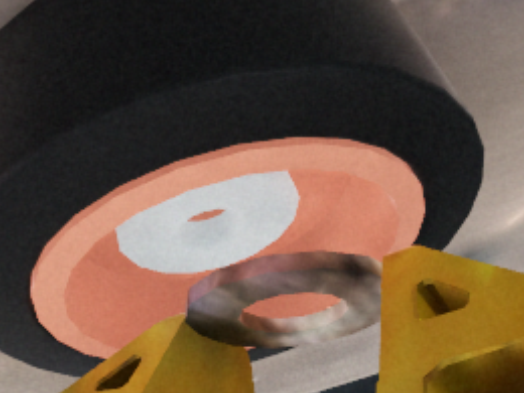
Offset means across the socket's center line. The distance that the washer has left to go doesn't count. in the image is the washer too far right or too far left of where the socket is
too far right

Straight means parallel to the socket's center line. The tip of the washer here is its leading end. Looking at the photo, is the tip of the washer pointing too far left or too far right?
It's pointing too far right.
